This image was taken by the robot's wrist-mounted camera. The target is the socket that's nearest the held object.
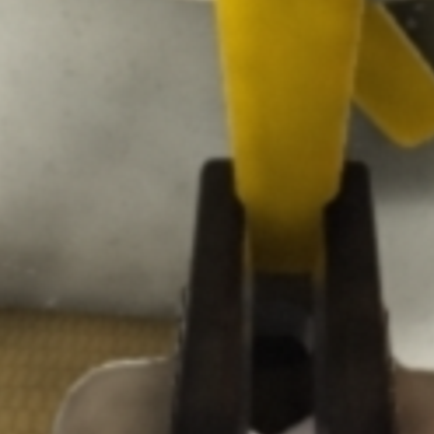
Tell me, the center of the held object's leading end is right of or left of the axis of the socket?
right
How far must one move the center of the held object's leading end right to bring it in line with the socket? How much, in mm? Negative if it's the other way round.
-3
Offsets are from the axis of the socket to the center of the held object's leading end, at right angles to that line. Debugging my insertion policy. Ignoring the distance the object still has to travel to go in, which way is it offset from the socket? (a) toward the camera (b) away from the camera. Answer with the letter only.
b
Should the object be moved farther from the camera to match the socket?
No
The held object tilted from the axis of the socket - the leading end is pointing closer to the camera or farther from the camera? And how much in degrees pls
closer, 1°
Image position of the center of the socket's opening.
(268, 333)
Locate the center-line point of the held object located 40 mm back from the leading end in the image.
(289, 13)
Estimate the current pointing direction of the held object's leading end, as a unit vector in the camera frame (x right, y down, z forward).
[0.01, 0.55, 0.83]
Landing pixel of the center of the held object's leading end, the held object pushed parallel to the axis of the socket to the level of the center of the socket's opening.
(286, 286)
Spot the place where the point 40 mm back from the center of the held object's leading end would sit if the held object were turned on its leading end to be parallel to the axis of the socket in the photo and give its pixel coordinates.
(288, 19)
